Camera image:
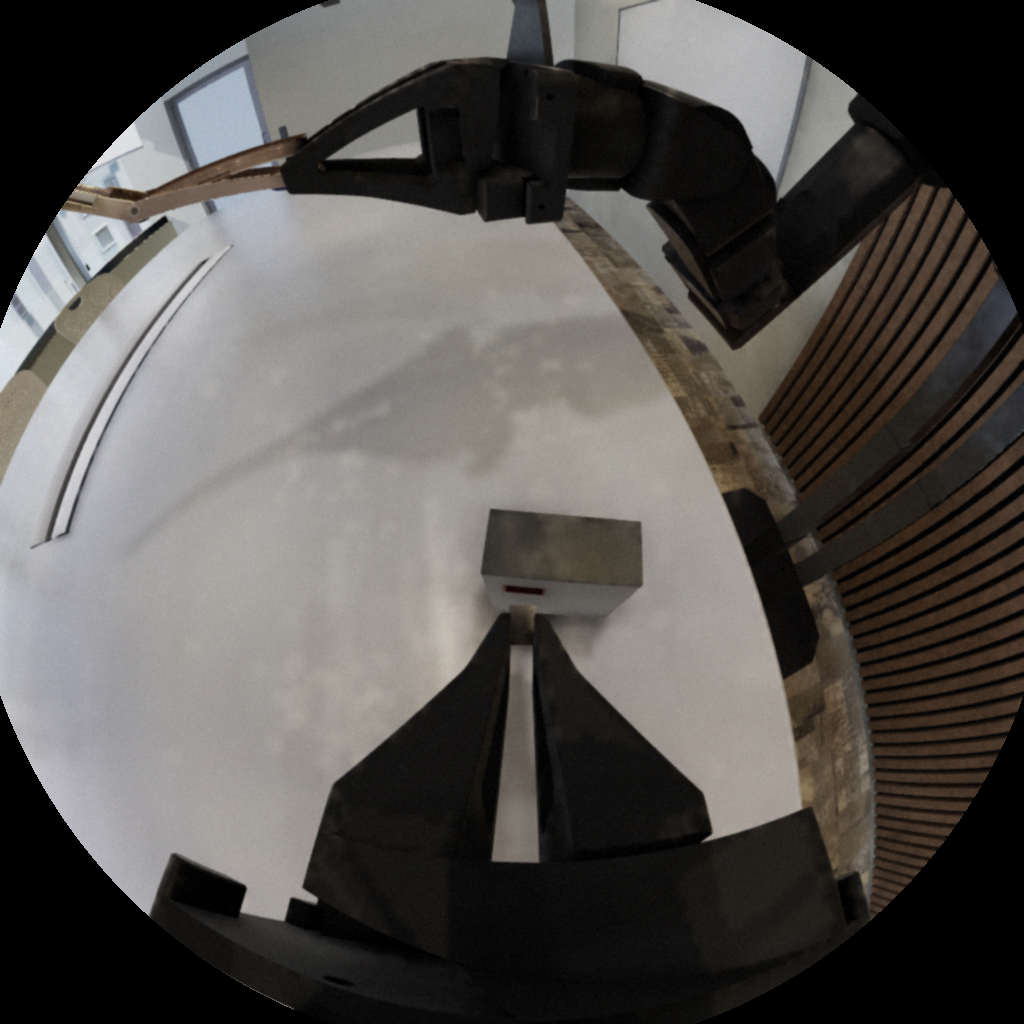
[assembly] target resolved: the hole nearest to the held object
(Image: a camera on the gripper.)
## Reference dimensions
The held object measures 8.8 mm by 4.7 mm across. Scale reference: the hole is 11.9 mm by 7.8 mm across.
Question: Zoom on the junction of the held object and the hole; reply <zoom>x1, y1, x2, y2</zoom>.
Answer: <zoom>470, 570, 570, 670</zoom>
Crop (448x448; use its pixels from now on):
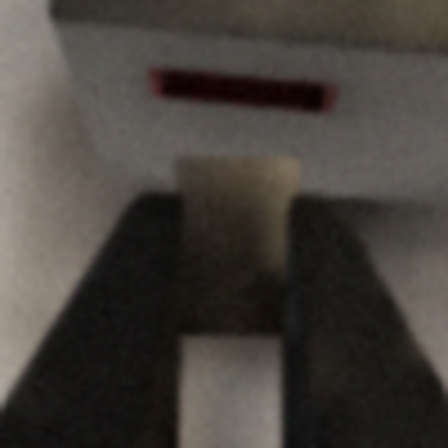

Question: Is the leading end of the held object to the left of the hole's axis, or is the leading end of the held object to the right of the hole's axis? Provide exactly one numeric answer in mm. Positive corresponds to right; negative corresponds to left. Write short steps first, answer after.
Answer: Leading end at (236, 155), hole at (242, 91)
Gap along the axis ≈ 5.3 mm
Pushed straight in, it lands at (244, 82)
Its miss has a component of 0.3 px right
Scale that way ≈ 14.08 px/mm
Offset = 0.3 / 14.08 = 0.0 mm
Answer: 0.0

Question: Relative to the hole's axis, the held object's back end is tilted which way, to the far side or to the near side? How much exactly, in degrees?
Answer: far side, 16 deg

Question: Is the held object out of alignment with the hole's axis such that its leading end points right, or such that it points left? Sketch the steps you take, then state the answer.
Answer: Leading end at (236, 155)
10 mm back along its center line: (233, 296)
If it were straight, that would be at (221, 296)
The difference has a component of 11.8 px right
At about 14.59 px/mm, that's 11.8 / 14.59 = 0.8 mm
Its back end leans asin(0.8 / 10) = 5° that way, so its leading end points left
Answer: left

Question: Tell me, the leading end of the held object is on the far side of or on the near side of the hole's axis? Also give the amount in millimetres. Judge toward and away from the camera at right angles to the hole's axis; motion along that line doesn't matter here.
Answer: near side, 2.6 mm

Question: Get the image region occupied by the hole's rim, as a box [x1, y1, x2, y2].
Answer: [158, 69, 328, 111]

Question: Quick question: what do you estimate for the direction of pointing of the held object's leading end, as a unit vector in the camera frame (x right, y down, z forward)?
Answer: [0.02, -0.98, 0.18]

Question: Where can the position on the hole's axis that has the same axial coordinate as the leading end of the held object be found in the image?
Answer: (235, 163)
